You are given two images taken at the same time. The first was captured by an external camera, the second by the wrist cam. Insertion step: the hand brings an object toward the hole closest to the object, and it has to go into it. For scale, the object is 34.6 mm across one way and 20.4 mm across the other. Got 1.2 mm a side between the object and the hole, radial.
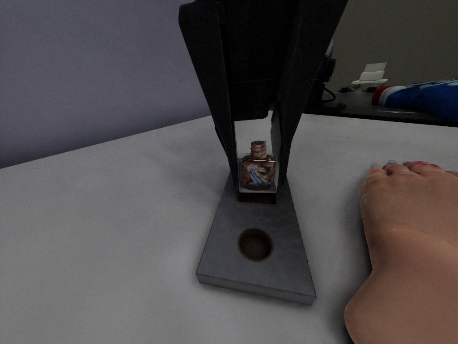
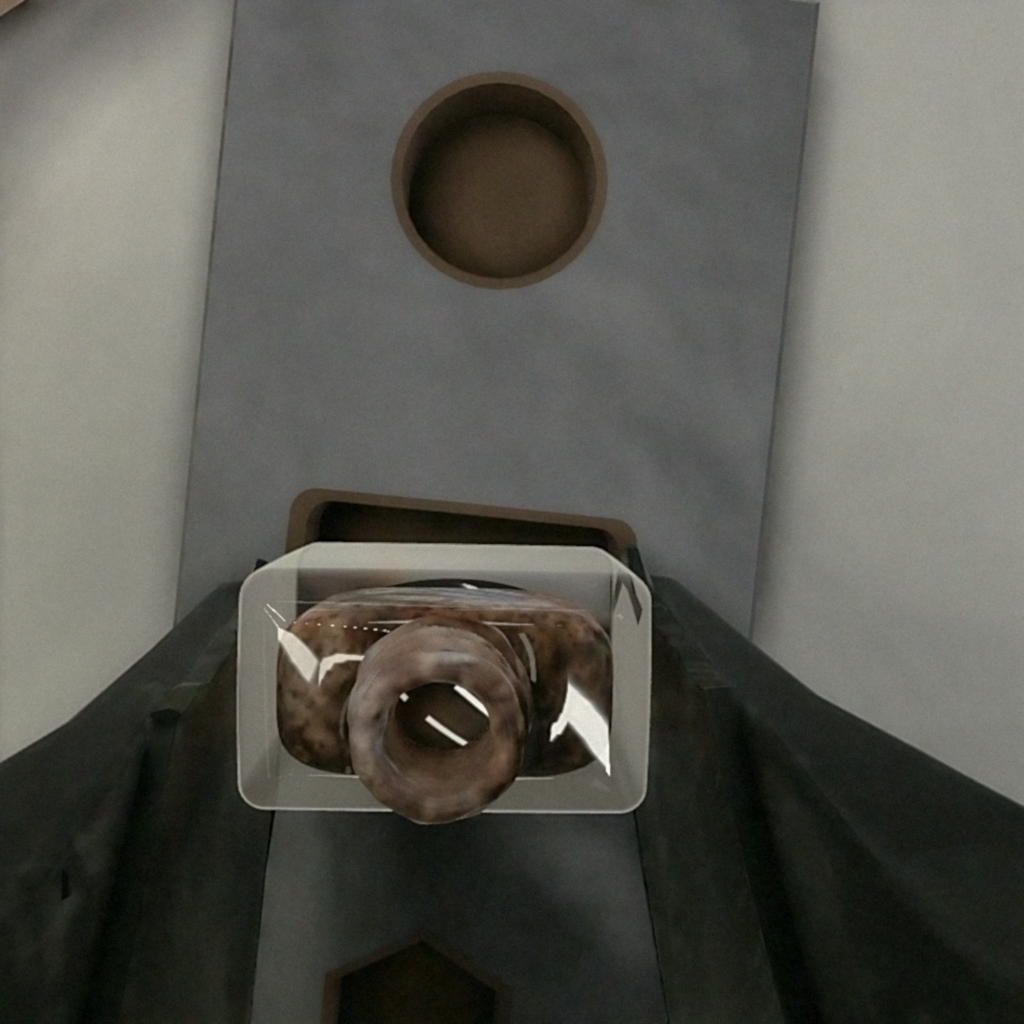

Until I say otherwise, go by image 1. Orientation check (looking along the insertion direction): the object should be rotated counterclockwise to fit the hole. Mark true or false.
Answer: False

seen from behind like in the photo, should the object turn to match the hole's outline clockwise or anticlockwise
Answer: clockwise

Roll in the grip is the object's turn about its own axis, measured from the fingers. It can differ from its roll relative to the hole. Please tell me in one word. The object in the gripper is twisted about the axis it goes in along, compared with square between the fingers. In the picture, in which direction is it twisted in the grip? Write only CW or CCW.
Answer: CW

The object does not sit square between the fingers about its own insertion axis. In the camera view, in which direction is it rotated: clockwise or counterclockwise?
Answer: Clockwise

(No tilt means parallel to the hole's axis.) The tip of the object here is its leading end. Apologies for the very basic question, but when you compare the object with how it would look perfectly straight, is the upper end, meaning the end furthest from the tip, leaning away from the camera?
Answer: Yes

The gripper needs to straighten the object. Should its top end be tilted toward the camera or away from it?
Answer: toward

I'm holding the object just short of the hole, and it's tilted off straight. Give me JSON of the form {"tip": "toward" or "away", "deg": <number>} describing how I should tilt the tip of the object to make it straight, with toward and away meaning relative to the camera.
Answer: {"tip": "away", "deg": 2}

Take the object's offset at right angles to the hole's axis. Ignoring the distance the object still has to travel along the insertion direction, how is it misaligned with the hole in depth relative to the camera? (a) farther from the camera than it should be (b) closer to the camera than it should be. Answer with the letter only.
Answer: a

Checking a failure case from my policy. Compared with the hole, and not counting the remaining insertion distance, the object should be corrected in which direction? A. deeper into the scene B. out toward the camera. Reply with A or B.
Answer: B

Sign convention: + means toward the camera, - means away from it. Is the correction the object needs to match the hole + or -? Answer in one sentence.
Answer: The correction is +.
